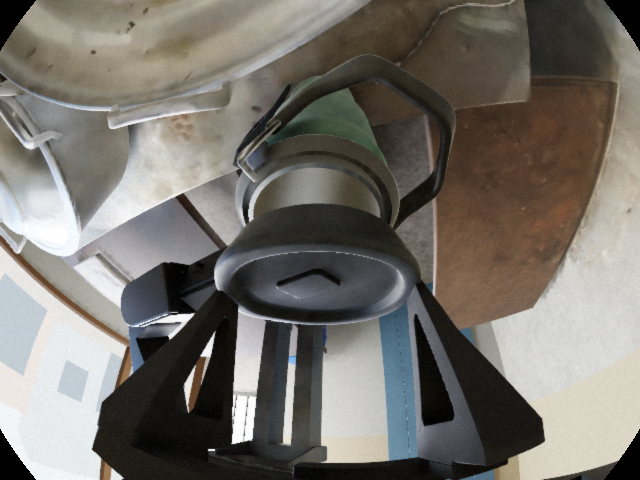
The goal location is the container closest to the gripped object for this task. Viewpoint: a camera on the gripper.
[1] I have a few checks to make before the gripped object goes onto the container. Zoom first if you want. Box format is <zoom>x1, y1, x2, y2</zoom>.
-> <zoom>180, 120, 450, 390</zoom>
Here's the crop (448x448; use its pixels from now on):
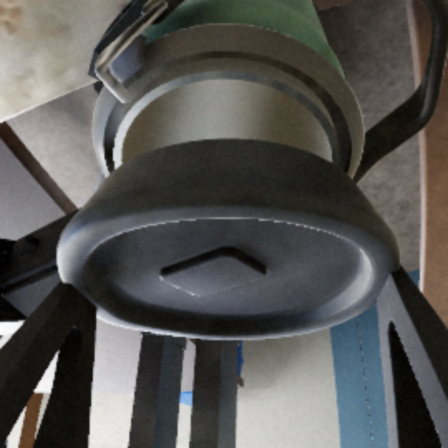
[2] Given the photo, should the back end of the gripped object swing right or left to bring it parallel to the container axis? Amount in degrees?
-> left, 1°
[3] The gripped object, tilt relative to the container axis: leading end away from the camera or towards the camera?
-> towards
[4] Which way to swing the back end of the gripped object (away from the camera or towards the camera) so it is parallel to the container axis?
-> towards
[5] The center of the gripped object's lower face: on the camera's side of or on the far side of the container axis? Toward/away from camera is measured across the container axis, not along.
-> far side
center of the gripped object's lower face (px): (223, 230)
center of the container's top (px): (226, 171)
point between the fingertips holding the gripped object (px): (229, 279)
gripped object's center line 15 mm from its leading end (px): (222, 280)
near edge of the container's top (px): (231, 70)
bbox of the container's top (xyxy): [112, 72, 338, 241]
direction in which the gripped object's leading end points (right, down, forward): [0.01, -0.82, 0.57]
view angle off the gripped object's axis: 60°
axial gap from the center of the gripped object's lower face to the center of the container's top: 20 mm
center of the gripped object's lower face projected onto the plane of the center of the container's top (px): (225, 180)
